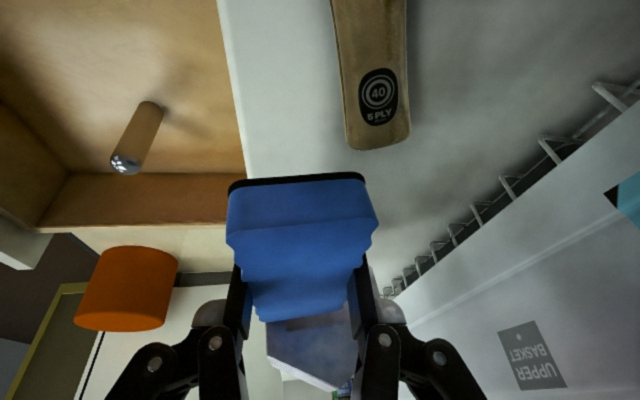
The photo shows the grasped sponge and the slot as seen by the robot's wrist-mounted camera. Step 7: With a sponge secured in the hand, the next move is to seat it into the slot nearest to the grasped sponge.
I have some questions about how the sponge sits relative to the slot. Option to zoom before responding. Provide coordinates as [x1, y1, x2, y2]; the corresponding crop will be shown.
[160, 140, 400, 380]
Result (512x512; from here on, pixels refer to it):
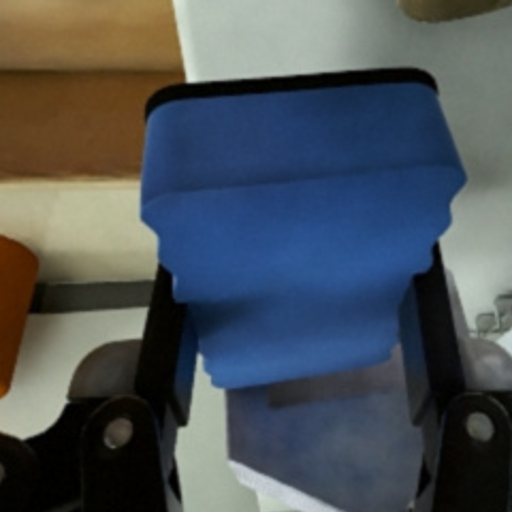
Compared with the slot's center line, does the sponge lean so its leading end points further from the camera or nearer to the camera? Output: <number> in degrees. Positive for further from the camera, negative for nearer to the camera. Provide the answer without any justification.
-1
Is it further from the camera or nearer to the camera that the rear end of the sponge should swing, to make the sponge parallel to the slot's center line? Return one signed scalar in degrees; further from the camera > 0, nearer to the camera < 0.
-1
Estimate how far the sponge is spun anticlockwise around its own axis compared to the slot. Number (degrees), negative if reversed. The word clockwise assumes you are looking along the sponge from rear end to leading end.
0
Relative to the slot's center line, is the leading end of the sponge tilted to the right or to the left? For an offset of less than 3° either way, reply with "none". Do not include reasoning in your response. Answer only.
none
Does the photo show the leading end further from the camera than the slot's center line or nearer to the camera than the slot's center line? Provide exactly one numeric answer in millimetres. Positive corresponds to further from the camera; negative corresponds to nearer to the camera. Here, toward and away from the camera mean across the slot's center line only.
+0.5
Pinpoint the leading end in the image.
x=300, y=341
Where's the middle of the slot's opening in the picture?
x=352, y=356
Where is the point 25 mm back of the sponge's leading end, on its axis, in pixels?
x=301, y=311
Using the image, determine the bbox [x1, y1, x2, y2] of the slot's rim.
[261, 309, 445, 409]
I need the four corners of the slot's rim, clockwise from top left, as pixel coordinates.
x=261, y=332, x=427, y=309, x=445, y=380, x=267, y=409
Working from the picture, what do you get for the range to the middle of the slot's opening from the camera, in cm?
18.8 cm
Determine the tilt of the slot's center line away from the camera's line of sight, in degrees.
16
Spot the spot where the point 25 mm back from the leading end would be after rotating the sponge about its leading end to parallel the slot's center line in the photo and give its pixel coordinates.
x=302, y=313
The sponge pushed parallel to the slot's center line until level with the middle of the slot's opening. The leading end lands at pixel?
x=300, y=343
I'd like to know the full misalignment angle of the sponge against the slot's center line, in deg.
2
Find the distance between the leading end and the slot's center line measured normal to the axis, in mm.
16.4
